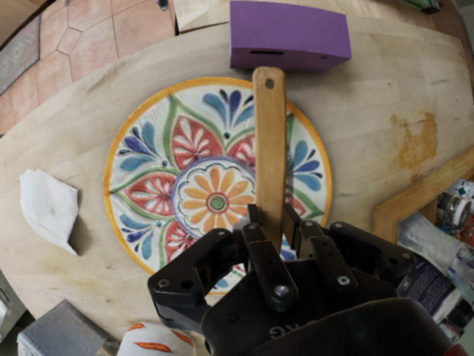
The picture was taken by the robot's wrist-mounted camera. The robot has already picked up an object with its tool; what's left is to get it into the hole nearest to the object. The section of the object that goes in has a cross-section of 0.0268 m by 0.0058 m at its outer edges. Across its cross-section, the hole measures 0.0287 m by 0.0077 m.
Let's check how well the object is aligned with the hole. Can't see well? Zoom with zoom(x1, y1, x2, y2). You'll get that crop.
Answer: zoom(180, 0, 360, 180)
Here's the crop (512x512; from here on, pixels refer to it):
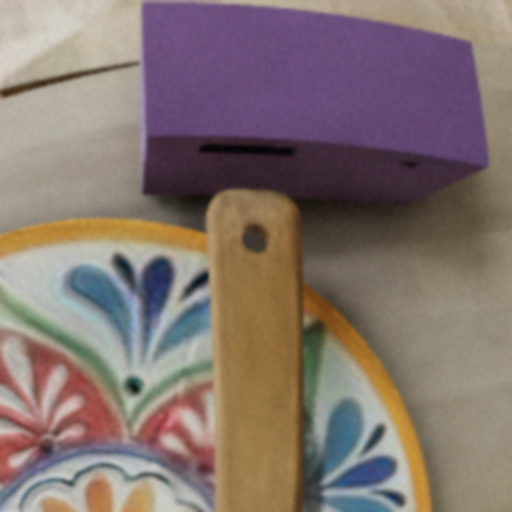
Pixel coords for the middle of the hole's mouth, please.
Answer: (248, 149)
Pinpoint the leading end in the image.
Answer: (252, 193)
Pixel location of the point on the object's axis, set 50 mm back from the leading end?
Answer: (256, 361)
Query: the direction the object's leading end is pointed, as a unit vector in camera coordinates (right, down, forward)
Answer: [0.00, -0.99, -0.10]
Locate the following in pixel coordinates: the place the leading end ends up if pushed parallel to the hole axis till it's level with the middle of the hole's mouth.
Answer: (249, 146)
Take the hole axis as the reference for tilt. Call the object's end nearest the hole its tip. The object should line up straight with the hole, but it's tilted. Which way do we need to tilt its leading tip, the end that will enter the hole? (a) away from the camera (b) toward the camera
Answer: b
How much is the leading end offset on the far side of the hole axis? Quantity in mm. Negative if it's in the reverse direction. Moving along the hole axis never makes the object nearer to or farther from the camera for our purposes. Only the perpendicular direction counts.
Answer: -2.7
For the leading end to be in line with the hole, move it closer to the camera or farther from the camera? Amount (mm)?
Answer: Farther, 2.7 mm
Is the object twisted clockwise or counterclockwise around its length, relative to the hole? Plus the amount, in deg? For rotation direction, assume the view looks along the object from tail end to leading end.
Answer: Counterclockwise, 2°
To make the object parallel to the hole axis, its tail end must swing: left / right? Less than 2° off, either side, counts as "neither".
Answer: neither
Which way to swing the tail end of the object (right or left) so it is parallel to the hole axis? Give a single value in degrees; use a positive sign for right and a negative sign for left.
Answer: 1
